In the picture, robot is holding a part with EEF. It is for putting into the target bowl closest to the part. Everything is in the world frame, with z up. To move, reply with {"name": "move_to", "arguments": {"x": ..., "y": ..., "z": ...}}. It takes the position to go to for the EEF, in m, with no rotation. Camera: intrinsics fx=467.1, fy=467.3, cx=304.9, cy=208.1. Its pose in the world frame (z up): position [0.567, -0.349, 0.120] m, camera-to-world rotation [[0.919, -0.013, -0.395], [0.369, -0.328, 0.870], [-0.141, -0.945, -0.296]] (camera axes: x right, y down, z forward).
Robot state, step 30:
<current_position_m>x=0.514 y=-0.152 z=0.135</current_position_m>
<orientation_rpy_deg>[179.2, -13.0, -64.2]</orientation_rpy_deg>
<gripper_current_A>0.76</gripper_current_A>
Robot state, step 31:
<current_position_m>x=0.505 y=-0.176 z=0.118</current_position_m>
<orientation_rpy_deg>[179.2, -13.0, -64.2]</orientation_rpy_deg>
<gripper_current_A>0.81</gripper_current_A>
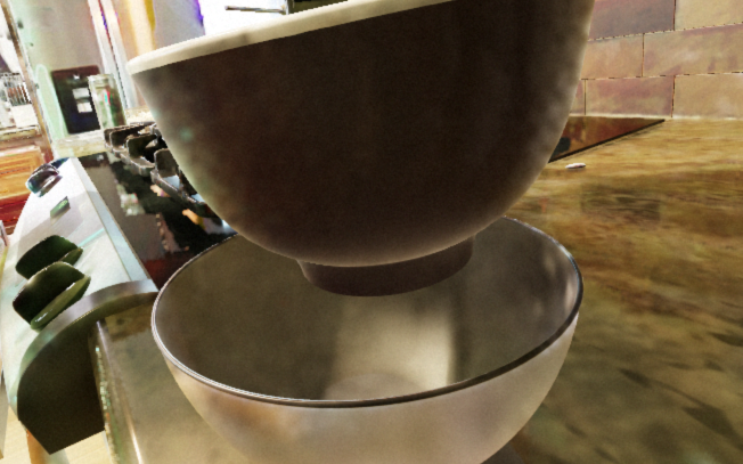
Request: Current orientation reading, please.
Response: [179.2, -13.0, -64.2]
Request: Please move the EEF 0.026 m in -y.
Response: {"name": "move_to", "arguments": {"x": 0.505, "y": -0.202, "z": 0.118}}
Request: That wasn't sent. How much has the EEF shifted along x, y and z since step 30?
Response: x=-0.009 y=-0.024 z=-0.017
